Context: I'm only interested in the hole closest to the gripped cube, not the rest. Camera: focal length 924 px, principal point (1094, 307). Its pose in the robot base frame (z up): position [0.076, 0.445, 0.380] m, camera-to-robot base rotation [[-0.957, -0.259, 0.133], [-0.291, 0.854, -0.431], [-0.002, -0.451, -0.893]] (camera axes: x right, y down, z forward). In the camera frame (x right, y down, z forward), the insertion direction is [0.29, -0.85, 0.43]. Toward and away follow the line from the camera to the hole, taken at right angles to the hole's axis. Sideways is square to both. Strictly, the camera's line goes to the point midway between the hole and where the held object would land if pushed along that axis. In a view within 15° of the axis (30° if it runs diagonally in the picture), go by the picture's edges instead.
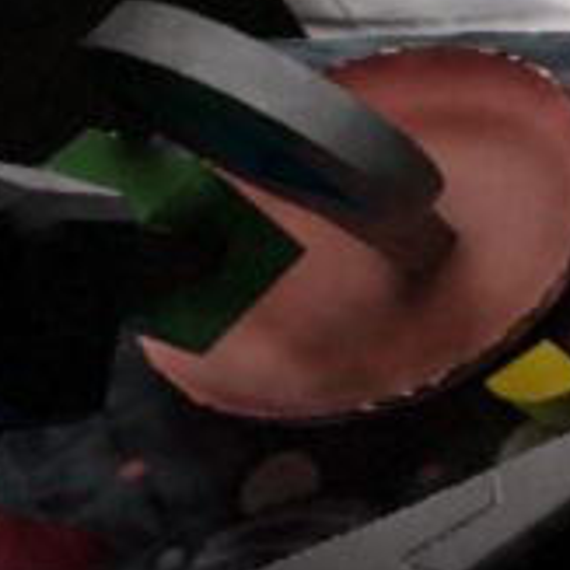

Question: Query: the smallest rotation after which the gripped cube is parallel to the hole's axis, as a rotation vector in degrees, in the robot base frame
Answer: [-6, 0, 1]

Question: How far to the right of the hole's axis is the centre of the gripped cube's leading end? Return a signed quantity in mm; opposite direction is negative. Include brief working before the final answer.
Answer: Leading end at (205, 191), hole at (256, 153)
Gap along the axis ≈ 20.9 mm
Pushed straight in, it lands at (244, 146)
Its miss has a component of 14.2 px to the left
Scale that way ≈ 3.52 px/mm
Offset = 14.2 / 3.52 = 4.0 mm
Answer: -4.0

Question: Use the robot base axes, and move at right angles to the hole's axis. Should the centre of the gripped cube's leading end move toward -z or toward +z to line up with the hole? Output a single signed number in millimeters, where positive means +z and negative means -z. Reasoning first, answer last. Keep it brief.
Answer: Move to the right ≈ 4.0 mm, along [-0.61, 0.00, -0.79]
Move away from the viewer ≈ 1.5 mm, along [0.79, 0.00, -0.61]
z: 4.0 × -0.79 + 1.5 × -0.61 = -4.1 mm
Answer: -4.1

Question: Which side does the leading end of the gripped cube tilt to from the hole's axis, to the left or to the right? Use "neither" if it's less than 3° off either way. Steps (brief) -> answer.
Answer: Leading end at (205, 191)
10 mm back along its center line: (182, 211)
If it were straight, that would be at (185, 213)
The difference has a component of 3.5 px to the left
At about 3.74 px/mm, that's 3.5 / 3.74 = 0.9 mm
Its tail end leans asin(0.9 / 10) = 5° that way, so its leading end points to the right
Answer: Right

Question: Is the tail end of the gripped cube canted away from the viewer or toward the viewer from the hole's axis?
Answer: Toward

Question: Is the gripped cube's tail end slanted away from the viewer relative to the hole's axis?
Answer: No

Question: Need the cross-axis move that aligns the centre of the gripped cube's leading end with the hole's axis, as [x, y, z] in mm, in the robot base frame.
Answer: [-1.3, 0.0, -4.1]

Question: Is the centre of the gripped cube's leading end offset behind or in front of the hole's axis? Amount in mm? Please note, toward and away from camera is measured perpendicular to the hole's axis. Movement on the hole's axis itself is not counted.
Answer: Unclear from this view: somewhere between 18.0 mm in front and 5.0 mm behind. I'd look again from closer, or from another side.

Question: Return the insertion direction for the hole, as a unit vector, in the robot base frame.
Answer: [0.00, -1.00, 0.00]

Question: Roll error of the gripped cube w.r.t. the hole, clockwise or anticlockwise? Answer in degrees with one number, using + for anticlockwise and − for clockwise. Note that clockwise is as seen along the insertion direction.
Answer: 0
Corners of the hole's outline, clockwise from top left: (138, 94), (258, 127), (362, 207), (255, 176)
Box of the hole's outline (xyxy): [138, 94, 362, 207]
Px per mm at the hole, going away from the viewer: 0.6
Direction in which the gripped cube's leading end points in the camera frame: [0.30, -0.80, 0.52]
